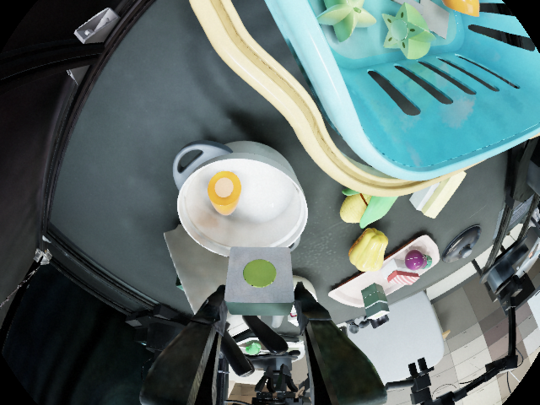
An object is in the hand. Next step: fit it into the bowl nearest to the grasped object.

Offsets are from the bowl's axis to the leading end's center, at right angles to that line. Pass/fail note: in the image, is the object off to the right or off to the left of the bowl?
Off to the right
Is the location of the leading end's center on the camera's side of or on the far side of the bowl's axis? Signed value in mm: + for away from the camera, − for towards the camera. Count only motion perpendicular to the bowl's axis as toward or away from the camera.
-16
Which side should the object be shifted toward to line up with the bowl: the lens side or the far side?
the far side
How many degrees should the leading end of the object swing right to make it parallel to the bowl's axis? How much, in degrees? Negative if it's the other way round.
0
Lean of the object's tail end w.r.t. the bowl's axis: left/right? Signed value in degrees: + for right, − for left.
0
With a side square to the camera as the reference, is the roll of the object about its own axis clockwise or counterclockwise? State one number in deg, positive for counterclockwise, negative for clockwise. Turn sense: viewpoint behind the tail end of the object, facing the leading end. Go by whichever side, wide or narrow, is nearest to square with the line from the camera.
1
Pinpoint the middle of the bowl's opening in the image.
x=241, y=218
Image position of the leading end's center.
x=260, y=256
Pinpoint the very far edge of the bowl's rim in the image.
x=239, y=257
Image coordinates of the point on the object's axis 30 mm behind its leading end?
x=259, y=298
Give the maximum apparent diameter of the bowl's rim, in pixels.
127 px
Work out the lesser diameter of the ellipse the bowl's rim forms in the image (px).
96 px
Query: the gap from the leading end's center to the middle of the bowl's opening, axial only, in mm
52 mm
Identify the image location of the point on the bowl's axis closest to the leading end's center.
x=235, y=268
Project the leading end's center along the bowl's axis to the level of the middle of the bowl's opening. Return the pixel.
x=261, y=206
